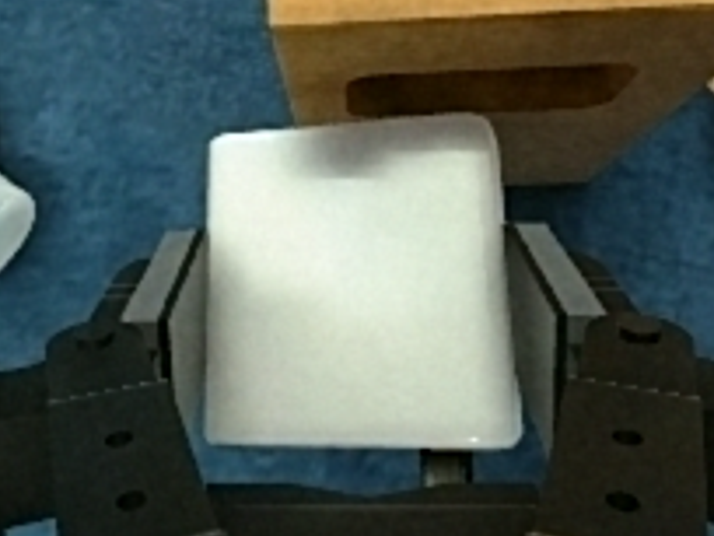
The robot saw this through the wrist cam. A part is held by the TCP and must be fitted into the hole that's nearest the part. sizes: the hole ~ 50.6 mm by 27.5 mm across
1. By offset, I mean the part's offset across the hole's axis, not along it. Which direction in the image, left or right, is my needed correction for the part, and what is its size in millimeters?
Right, 24.0 mm
